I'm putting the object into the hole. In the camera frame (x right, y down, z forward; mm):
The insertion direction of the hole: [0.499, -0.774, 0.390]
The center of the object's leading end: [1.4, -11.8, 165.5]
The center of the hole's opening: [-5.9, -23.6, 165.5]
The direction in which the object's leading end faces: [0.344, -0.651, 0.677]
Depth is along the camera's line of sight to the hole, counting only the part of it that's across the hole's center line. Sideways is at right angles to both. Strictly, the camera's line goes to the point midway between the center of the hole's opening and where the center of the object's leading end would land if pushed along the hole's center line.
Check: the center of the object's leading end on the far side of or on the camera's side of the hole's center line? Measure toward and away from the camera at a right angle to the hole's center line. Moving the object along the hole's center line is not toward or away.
Far side

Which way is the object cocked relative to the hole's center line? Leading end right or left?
Left

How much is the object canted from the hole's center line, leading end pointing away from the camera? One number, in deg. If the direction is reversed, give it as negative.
20

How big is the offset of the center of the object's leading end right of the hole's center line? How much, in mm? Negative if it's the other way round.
13
